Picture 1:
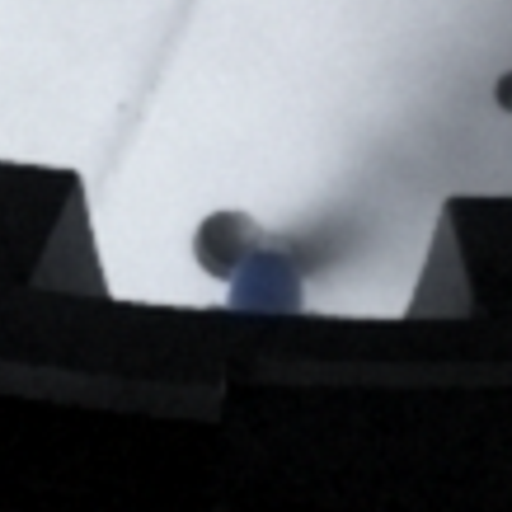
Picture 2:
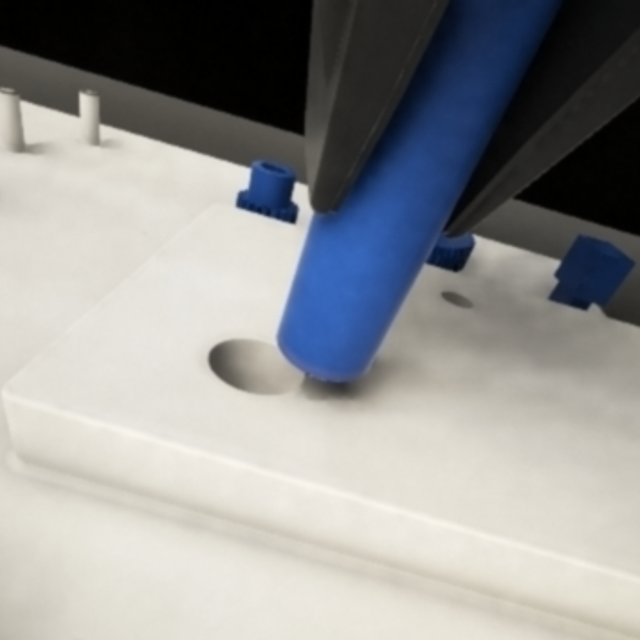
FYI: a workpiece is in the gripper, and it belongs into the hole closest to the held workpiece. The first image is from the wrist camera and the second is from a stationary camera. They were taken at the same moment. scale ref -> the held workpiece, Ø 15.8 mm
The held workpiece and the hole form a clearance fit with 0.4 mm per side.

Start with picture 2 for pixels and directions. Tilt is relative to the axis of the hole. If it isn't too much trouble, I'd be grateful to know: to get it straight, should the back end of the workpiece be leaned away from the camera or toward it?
Away
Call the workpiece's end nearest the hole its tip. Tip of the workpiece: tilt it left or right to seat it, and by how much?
Right by 3°
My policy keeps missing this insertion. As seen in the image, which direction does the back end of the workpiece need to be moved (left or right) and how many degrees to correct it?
Left, 3 degrees
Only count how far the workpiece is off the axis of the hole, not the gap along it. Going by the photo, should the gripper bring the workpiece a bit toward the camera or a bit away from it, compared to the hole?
A bit away from the camera, 2.7 mm.
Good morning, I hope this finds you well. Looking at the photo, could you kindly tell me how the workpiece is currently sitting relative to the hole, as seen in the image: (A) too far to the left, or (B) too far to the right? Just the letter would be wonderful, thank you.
B
